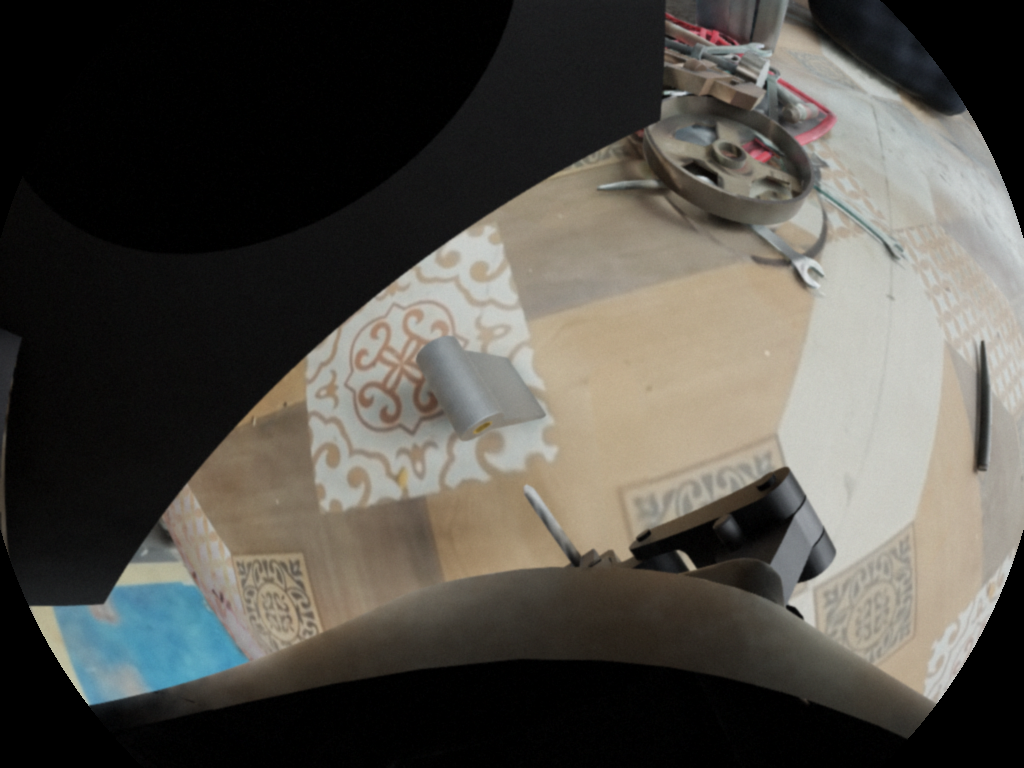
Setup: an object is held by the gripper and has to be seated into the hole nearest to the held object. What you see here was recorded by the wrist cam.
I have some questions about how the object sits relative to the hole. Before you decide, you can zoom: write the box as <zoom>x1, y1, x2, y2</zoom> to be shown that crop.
<zoom>420, 390, 570, 540</zoom>
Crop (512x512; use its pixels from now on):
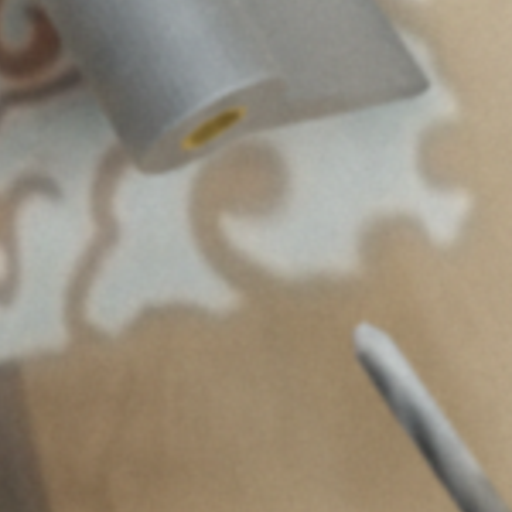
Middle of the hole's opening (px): [213, 128]
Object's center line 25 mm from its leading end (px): [467, 484]
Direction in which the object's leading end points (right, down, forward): [-0.55, -0.79, 0.26]
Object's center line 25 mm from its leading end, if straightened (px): [463, 488]
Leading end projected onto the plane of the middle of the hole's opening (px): [227, 118]
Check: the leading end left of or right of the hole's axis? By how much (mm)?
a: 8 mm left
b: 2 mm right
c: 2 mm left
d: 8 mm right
b
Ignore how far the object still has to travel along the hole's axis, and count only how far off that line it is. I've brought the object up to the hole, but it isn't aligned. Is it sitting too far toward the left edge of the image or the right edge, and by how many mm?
The right edge, 2 mm
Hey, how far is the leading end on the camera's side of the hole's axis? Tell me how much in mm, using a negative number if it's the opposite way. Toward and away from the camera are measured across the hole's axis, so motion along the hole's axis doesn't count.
1
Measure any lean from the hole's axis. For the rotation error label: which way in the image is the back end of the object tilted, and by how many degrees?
Right, 2°
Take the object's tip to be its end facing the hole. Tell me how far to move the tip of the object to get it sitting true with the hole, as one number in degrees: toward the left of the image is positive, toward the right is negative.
-2°
